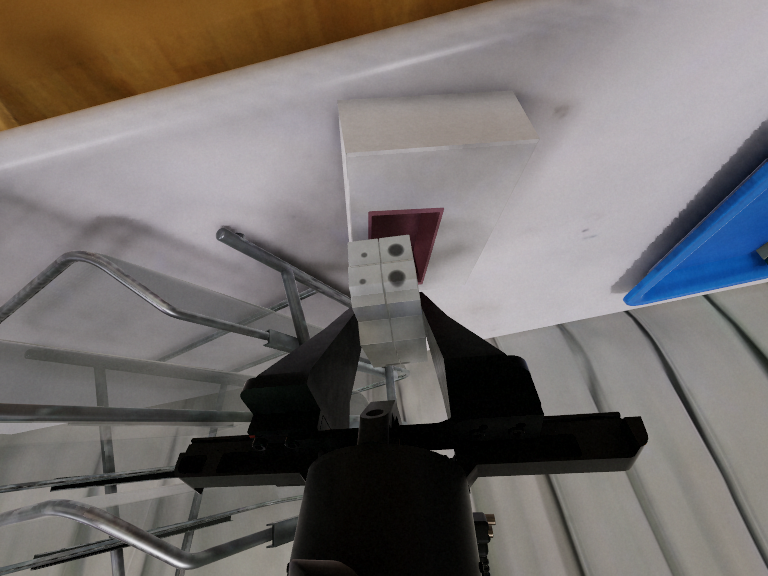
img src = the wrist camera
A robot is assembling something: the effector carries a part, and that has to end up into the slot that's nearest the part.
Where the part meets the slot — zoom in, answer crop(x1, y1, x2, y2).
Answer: crop(290, 150, 540, 400)
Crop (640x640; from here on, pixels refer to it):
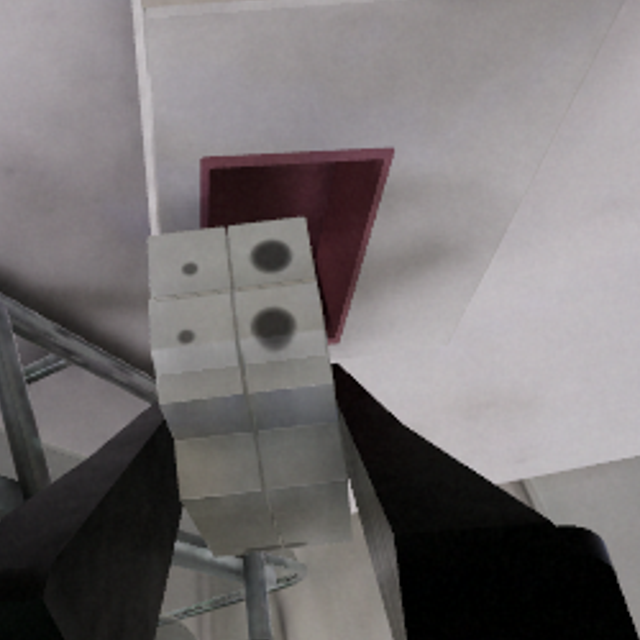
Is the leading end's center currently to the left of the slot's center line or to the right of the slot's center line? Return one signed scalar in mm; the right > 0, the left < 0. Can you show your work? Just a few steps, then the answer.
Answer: Leading end at (247, 313), slot at (283, 268)
Gap along the axis ≈ 12.9 mm
Pushed straight in, it lands at (239, 269)
Its miss has a component of 43.1 px to the left
Scale that way ≈ 4.08 px/mm
Offset = 43.1 / 4.08 = 10.6 mm
Final answer: -10.6
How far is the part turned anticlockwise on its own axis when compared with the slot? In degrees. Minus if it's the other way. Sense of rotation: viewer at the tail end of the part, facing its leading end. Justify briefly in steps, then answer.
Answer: Across its leading end, its midline runs from (180, 324) to (315, 302)
Matched to the slot, that would run from (179, 317) to (315, 309)
So it's rolled about 10° anticlockwise
Final answer: 10
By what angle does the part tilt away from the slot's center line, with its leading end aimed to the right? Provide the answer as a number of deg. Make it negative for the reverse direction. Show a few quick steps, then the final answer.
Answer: Leading end at (247, 313)
50 mm back along its center line: (271, 512)
If it were straight, that would be at (286, 515)
The difference has a component of 13.1 px to the left
At about 4.81 px/mm, that's 13.1 / 4.81 = 2.7 mm
Its tail end leans asin(2.7 / 50) = 3° that way, so its leading end points to the right
Final answer: 3
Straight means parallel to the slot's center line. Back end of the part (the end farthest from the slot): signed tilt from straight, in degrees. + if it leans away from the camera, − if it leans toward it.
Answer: -4°
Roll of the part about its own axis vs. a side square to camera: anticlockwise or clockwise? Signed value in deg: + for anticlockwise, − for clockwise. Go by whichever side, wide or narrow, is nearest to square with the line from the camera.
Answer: 4
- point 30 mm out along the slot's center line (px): (306, 374)
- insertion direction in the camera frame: [-0.16, -0.87, 0.47]
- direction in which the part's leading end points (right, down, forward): [-0.10, -0.85, 0.52]
